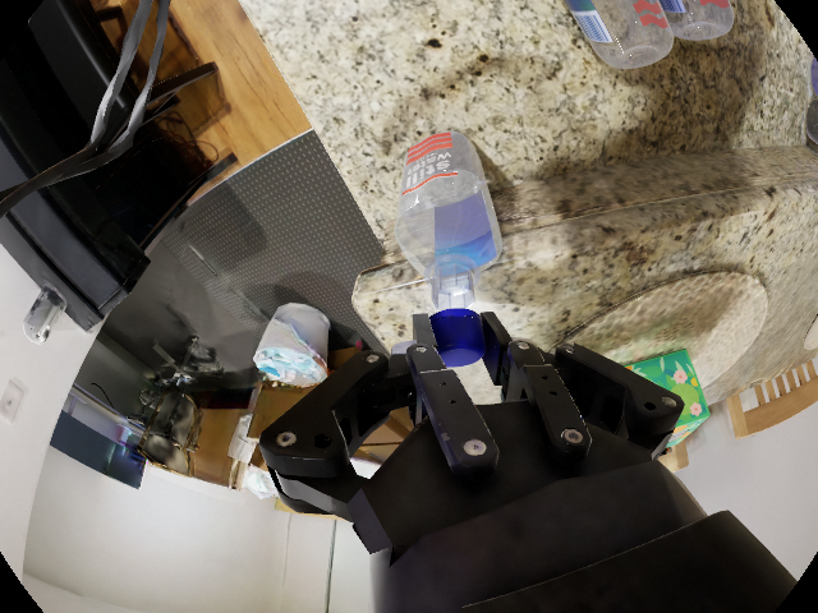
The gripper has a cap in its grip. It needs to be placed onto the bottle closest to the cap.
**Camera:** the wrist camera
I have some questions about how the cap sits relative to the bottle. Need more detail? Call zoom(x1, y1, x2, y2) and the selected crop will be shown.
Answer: zoom(400, 260, 530, 390)
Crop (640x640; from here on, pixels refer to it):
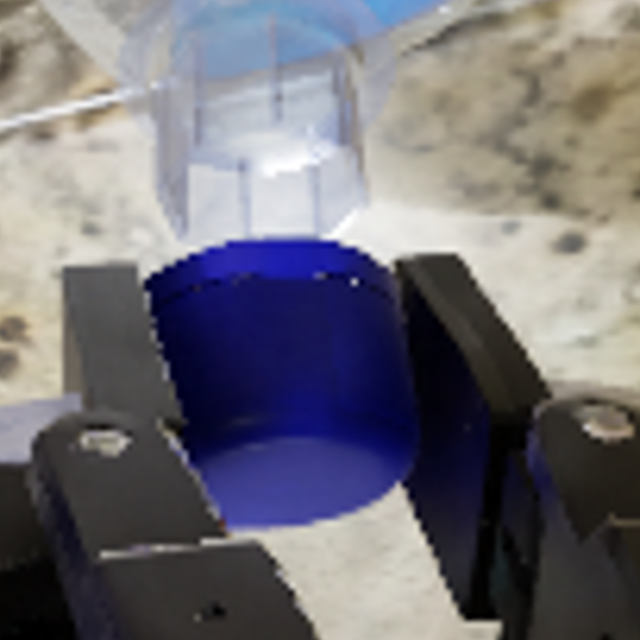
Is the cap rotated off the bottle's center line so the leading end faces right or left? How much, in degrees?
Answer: Left, 3.5°
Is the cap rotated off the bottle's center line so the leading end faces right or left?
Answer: Left
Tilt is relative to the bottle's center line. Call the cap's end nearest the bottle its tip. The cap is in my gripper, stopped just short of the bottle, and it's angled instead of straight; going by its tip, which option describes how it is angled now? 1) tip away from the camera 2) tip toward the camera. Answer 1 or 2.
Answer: 2
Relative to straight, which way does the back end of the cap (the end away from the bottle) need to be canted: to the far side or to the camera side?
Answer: Camera side
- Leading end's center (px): (261, 306)
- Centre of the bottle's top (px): (262, 197)
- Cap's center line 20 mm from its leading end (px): (280, 483)
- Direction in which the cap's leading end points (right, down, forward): [-0.03, -0.85, 0.52]
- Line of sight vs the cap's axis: 61.7°
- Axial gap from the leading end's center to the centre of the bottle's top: 0.013 m
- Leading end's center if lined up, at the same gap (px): (266, 289)
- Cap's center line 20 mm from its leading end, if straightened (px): (267, 469)
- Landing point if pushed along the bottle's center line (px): (257, 215)
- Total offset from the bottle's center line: 0.003 m
